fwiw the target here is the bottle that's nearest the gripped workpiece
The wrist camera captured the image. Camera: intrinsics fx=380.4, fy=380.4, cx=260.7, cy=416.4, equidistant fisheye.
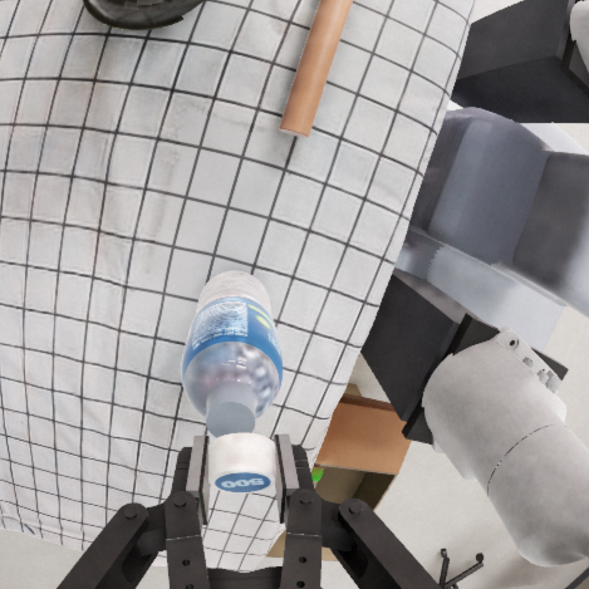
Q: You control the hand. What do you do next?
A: Swing the gripped workpiece's rear end 24 degrees toward the viewer, pivoting on its leading end. Shift the gripped workpiece 5.3 mm to the left. Then slide it straight on.
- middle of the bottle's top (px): [230, 422]
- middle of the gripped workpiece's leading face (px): [241, 448]
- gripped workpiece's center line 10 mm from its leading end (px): [242, 468]
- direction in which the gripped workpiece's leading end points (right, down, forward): [-0.05, -0.86, 0.51]
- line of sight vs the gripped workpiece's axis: 64 degrees
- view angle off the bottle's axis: 36 degrees
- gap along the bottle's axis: 20.6 mm
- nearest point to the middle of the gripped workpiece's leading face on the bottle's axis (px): [230, 449]
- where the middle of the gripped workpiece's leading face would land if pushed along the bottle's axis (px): [241, 422]
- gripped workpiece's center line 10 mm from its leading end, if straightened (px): [242, 463]
